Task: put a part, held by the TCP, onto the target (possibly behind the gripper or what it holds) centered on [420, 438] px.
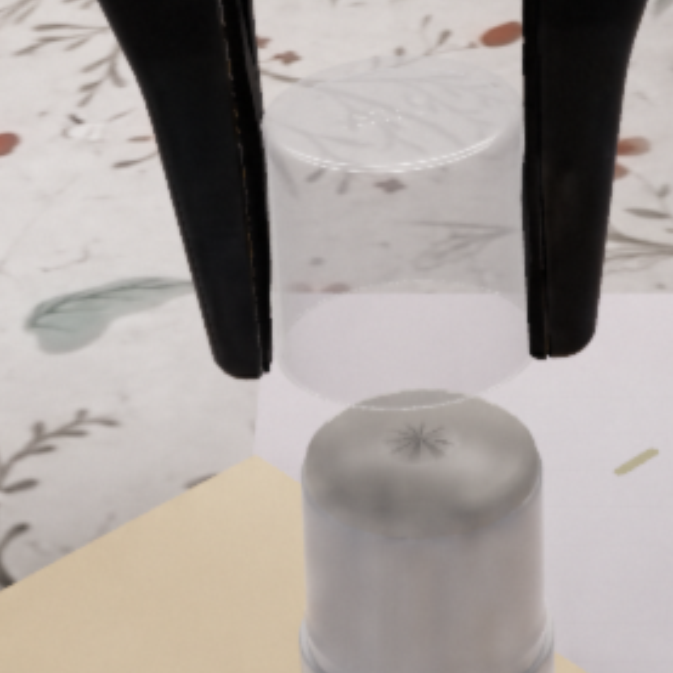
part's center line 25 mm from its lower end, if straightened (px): [401, 125]
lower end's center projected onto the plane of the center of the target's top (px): [409, 386]
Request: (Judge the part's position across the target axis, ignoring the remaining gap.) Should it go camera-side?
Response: Yes.
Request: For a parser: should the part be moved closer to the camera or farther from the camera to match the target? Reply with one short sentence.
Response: It should be moved closer to the camera.
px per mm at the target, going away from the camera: 6.1
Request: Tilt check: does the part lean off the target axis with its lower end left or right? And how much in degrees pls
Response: right, 2°
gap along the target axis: 5.0 mm
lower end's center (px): [408, 343]
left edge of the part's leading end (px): [274, 352]
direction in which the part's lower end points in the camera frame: [0.11, 0.84, 0.52]
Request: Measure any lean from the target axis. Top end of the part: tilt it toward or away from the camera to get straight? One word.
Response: toward
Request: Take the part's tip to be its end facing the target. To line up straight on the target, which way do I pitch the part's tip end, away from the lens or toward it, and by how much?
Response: Away from the lens, 5°
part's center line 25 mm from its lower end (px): [391, 113]
